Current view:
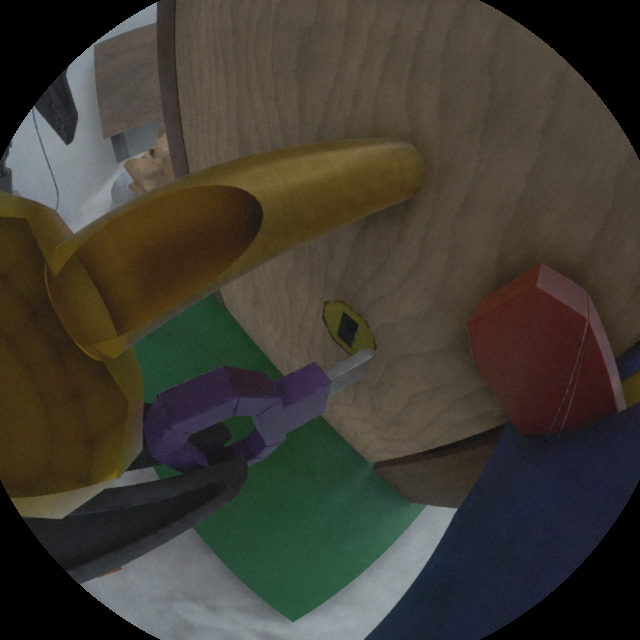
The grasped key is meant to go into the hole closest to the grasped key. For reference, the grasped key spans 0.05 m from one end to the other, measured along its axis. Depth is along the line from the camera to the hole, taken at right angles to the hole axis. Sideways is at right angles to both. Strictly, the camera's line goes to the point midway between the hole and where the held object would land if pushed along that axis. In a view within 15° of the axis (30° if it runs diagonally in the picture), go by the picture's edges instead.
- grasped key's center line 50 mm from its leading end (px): [172, 459]
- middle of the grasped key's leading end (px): [371, 359]

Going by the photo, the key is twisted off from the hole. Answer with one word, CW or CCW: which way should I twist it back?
CW

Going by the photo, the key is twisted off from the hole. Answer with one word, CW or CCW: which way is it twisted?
CCW

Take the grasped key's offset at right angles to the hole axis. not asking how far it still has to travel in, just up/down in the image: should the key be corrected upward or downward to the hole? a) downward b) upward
b
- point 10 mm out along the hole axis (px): [320, 352]

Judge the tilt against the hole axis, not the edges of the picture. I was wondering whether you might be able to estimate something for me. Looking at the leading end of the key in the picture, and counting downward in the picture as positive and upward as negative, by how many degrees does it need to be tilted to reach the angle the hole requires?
-11°

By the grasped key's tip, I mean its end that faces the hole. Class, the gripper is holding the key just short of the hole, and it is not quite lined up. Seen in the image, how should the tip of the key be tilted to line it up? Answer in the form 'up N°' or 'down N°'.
up 11°
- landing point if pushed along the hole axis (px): [378, 352]

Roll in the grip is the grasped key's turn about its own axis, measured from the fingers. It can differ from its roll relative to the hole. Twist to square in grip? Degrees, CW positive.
+9°

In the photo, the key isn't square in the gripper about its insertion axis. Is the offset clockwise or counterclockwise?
Counterclockwise
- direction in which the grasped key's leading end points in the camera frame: [0.82, -0.34, 0.46]

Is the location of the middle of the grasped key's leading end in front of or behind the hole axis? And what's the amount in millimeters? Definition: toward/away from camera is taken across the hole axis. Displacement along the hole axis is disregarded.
in front, 5 mm

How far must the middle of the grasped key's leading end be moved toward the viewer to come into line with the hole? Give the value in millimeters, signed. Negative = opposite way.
-5
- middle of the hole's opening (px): [347, 330]
